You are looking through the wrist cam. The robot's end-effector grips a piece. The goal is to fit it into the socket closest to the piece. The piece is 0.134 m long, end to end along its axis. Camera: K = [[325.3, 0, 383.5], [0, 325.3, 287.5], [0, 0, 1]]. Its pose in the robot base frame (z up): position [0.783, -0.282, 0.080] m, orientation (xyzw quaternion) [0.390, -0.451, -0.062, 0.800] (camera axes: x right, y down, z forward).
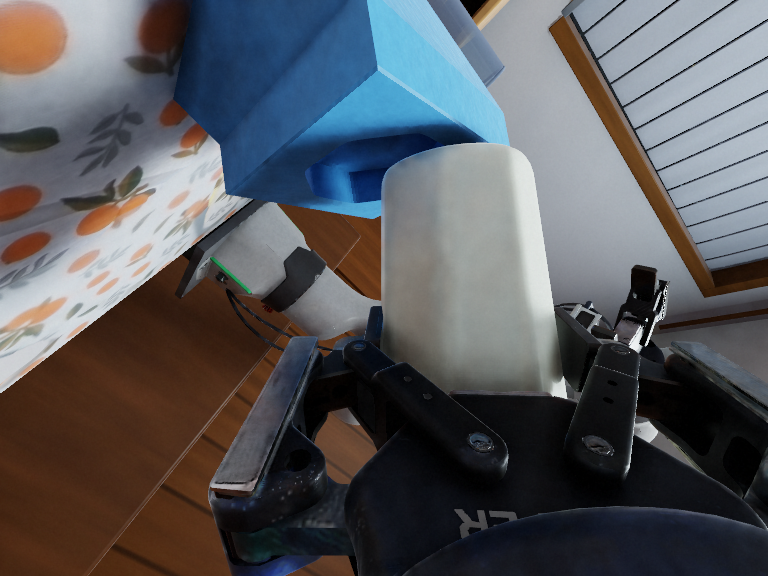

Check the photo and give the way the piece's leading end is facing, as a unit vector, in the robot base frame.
[0.23, -0.64, -0.73]

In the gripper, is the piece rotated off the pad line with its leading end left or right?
left

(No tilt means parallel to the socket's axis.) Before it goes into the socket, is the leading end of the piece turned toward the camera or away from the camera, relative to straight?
toward

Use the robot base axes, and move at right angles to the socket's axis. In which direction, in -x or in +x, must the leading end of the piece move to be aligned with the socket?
-x

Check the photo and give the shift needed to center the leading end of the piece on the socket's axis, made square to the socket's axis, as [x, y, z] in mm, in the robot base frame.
[-24.3, 15.9, -17.0]

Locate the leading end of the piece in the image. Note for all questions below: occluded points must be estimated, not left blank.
(451, 170)

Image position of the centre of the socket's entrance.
(379, 175)

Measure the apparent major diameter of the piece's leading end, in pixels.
143 px

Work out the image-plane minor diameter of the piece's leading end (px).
45 px

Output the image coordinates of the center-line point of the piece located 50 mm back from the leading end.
(458, 275)

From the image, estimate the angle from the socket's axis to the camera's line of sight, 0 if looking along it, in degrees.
67°

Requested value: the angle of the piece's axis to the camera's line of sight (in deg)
72°

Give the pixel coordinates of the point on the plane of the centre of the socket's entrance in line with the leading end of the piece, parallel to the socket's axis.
(449, 160)
